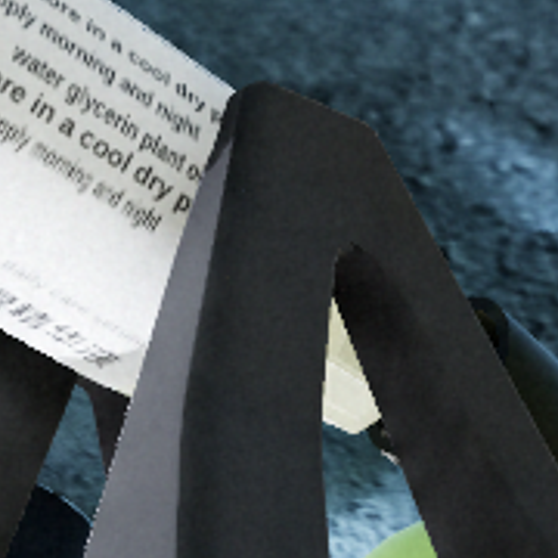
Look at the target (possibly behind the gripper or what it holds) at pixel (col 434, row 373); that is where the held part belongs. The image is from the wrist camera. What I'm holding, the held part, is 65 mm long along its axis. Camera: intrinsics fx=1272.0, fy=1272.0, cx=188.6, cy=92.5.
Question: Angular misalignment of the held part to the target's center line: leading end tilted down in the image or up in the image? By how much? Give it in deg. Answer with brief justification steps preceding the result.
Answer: Leading end at [369, 364]
30 mm back along its center line: [125, 208]
If it were straight, that would be at [139, 170]
The difference has a component of 37.7 px down in the image
At about 11.55 px/mm, that's 37.7 / 11.55 = 3.3 mm
Its back end leans asin(3.3 / 30) = 6° that way, so its leading end points up in the image
Final answer: 6° up
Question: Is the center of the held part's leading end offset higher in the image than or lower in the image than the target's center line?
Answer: lower
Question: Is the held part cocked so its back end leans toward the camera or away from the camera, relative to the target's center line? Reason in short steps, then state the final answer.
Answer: If it were straight, the held part would be seen about 59° from end-on
It's seen about 54° from end-on
Its back end leans 59 - 54 = 5° toward the camera, so its leading end points away from the camera
Final answer: toward
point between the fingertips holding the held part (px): [193, 171]
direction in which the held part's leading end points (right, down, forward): [0.75, 0.53, 0.39]
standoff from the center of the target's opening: 6.3 mm
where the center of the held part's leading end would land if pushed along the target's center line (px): [413, 401]
